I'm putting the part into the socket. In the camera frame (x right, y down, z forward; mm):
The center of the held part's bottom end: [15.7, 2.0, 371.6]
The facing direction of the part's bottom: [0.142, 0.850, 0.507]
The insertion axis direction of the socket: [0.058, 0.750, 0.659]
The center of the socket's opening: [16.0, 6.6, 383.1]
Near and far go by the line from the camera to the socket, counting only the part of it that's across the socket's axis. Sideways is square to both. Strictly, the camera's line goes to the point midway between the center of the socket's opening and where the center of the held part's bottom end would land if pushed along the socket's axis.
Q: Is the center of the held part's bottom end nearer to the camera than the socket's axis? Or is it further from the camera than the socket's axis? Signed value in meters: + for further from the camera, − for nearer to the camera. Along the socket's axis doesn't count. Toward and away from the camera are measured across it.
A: -0.0055
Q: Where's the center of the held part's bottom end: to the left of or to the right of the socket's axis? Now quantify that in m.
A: right, 0.0004 m
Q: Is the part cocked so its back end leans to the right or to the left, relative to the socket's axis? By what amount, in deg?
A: left, 5°
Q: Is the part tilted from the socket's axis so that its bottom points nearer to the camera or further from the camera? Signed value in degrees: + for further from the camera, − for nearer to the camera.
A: -10
